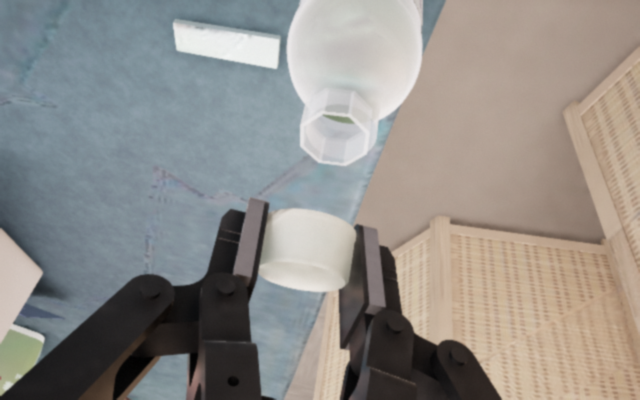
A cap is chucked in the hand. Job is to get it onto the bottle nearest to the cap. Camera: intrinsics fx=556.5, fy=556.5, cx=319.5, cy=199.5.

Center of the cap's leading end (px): (309, 229)
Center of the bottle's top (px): (334, 139)
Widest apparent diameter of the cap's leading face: 95 px
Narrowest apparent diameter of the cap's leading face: 36 px
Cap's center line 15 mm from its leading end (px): (302, 271)
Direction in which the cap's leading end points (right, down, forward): [0.15, -0.89, 0.42]
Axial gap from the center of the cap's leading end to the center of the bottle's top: 31.3 mm
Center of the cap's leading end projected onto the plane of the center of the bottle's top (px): (321, 164)

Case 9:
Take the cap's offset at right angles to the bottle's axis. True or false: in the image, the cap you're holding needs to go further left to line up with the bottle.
False

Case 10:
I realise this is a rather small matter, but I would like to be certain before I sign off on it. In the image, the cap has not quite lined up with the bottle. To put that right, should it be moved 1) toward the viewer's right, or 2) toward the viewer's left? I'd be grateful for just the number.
1

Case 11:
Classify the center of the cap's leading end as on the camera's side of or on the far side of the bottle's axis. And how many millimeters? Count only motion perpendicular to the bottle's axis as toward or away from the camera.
Far side, 13.3 mm

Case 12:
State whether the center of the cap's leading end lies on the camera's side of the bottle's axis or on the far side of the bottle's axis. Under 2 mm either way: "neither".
Far side

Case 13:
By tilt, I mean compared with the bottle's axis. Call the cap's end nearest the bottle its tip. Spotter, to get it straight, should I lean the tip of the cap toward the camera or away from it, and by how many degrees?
Away from the camera, 17°
